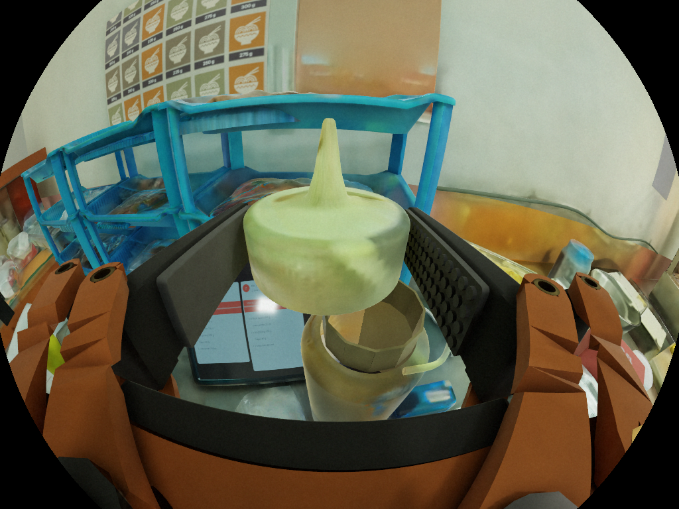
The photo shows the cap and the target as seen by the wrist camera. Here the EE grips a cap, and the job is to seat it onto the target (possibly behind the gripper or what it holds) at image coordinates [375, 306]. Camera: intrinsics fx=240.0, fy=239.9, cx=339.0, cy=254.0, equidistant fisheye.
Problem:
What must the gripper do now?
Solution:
Tilt the cap's tail end 5° closer to the camera, pivoting on its lower end. Shift the cap 26.4 mm right and 7.4 mm farther from the camera. Then push it straight on.
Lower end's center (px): x=326, y=262
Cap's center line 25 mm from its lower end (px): x=327, y=208
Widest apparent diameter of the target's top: 104 px
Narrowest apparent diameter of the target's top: 78 px
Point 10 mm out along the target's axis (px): x=378, y=293
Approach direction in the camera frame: [-0.05, 0.80, 0.60]
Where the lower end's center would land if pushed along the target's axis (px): x=325, y=310
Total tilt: 5°
